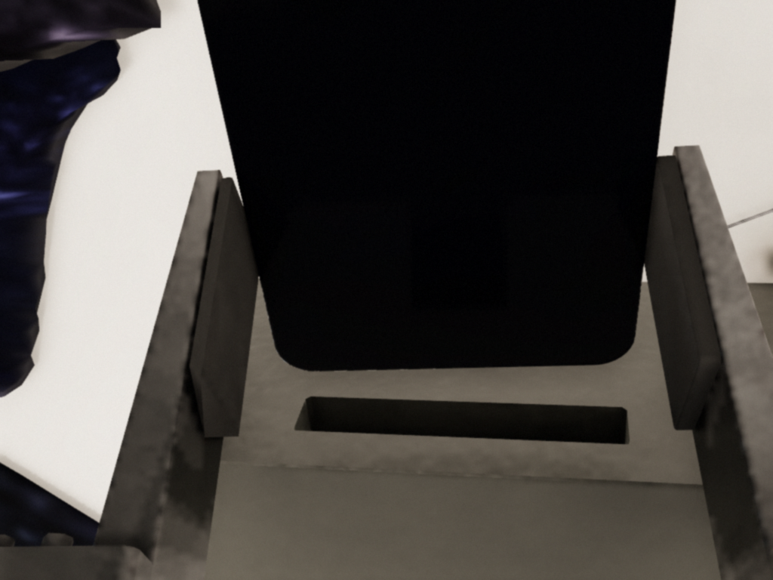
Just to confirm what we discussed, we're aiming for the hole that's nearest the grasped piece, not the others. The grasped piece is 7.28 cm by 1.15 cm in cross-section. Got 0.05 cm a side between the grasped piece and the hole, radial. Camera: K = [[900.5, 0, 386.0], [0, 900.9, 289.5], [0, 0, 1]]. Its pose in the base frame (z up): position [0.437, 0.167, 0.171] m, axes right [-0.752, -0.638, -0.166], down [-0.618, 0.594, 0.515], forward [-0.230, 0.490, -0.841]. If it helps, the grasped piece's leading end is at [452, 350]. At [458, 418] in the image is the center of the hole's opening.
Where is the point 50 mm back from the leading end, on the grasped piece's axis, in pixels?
[442, 144]
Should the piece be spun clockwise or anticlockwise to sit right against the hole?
clockwise
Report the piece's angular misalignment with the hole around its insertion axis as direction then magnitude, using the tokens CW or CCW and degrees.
CCW 5.9
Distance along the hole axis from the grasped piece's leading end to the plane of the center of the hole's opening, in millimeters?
20.0 mm
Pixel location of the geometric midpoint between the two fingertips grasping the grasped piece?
[445, 207]
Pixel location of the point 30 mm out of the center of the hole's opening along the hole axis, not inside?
[451, 305]
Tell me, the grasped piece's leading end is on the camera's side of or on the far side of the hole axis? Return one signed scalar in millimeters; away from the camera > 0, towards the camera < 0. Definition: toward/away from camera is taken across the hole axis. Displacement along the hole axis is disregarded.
-2.0
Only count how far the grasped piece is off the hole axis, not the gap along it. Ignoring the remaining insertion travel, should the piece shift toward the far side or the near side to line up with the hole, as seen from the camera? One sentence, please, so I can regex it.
It should shift toward the far side.
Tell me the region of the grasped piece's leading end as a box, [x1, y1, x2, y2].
[293, 328, 617, 373]
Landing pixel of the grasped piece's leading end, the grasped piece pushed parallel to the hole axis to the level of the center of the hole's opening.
[457, 424]
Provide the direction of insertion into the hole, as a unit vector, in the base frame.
[-0.71, 0.70, 0.00]
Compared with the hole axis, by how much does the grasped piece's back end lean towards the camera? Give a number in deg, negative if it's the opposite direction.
8.8
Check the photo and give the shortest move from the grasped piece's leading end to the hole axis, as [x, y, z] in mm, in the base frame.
[0.0, 0.0, -2.0]
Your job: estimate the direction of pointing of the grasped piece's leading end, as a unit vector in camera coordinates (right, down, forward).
[0.08, 0.77, 0.63]
